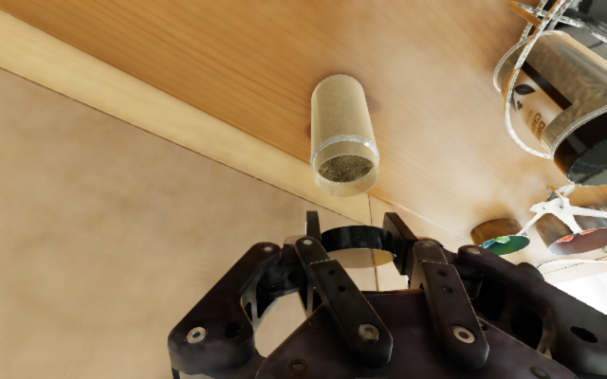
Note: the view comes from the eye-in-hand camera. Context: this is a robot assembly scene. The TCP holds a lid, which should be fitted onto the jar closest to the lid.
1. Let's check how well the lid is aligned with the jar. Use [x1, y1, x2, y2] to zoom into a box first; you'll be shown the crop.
[270, 100, 460, 290]
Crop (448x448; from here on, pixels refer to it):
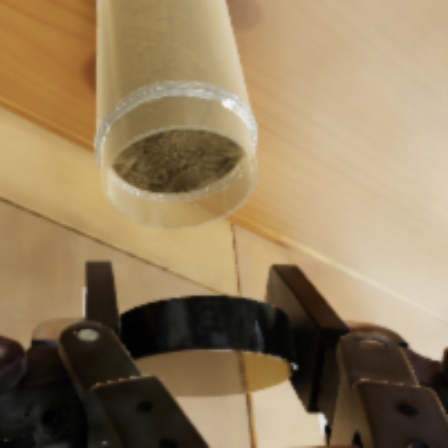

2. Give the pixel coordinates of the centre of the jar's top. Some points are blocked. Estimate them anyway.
[178, 182]

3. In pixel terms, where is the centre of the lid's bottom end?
[197, 328]

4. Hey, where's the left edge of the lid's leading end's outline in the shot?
[110, 332]

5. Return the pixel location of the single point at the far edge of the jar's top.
[184, 230]

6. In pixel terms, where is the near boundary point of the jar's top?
[172, 125]

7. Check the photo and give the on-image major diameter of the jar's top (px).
157

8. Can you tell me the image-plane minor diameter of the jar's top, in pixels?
104

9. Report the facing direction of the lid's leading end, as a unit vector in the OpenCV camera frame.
[0.02, -0.86, 0.50]

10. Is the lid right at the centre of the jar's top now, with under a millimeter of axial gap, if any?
No

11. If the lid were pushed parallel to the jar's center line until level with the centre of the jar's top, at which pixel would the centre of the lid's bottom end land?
[187, 234]

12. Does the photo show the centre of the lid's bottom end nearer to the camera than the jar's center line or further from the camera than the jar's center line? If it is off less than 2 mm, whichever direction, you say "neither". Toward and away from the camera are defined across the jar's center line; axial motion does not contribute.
Further

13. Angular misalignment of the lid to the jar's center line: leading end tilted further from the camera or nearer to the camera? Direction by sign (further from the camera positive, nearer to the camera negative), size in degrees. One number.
-10

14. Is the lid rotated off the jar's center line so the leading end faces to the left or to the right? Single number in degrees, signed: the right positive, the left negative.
+1

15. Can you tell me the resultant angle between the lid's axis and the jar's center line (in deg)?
10
